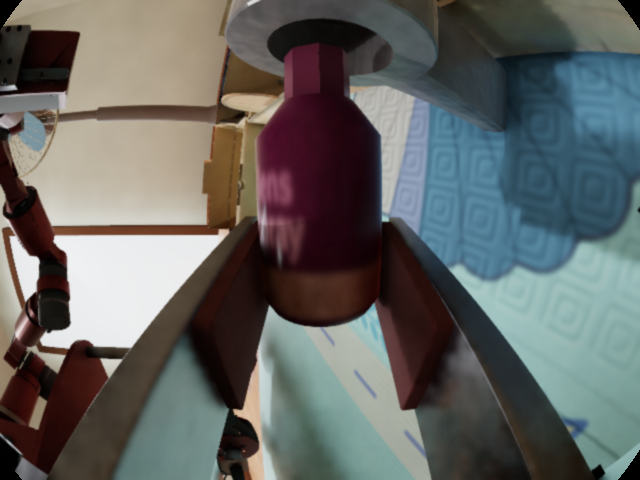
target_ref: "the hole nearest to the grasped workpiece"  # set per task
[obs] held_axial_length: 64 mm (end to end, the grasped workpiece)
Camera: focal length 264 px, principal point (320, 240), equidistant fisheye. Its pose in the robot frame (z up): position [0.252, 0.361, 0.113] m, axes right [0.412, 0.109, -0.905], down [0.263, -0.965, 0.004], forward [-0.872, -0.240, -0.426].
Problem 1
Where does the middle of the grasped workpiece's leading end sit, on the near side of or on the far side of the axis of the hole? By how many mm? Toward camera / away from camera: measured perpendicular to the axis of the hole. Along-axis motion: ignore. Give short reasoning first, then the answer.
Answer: Leading end at (316, 56), hole at (329, 52)
Gap along the axis ≈ 2.4 mm
Pushed straight in, it lands at (317, 48)
Its miss has a component of 2.3 px to the near side
Scale that way ≈ 1.65 px/mm
Offset = 2.3 / 1.65 = 1.4 mm
Answer: 1.4 mm to the near side
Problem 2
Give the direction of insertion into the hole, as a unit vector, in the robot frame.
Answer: [0.00, 1.00, 0.00]
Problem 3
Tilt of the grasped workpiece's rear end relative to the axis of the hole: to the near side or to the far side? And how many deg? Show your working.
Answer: If it were straight, the grasped workpiece would be seen about 64° from end-on
It's seen about 65° from end-on
Its rear end leans 65 - 64 = 1° to the far side, so its leading end points to the near side
Answer: 1° to the far side
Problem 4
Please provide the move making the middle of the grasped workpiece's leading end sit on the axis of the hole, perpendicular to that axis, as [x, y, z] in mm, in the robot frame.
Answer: [-0.1, 0.0, -3.5]
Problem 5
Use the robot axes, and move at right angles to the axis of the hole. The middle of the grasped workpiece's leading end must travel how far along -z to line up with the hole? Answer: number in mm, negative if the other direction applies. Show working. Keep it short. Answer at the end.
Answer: Move right ≈ 3.2 mm, along [0.38, 0.00, -0.93]
Move to the far side ≈ 1.4 mm, along [-0.93, 0.00, -0.38]
z: 3.2 × -0.93 + 1.4 × -0.38 = -3.5 mm
Answer: +3.5
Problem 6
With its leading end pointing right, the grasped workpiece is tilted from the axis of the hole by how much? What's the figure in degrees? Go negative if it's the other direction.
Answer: -8
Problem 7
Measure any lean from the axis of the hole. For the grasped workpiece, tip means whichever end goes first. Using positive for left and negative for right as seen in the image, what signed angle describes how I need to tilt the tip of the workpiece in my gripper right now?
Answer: -8°
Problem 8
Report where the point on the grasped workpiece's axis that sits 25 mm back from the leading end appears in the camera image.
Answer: (319, 151)
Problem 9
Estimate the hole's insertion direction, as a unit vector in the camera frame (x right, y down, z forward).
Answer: [0.11, -0.96, -0.24]
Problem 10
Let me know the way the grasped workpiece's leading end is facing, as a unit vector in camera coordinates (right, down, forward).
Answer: [-0.02, -0.97, -0.25]
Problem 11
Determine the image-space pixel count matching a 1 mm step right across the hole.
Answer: 3.9
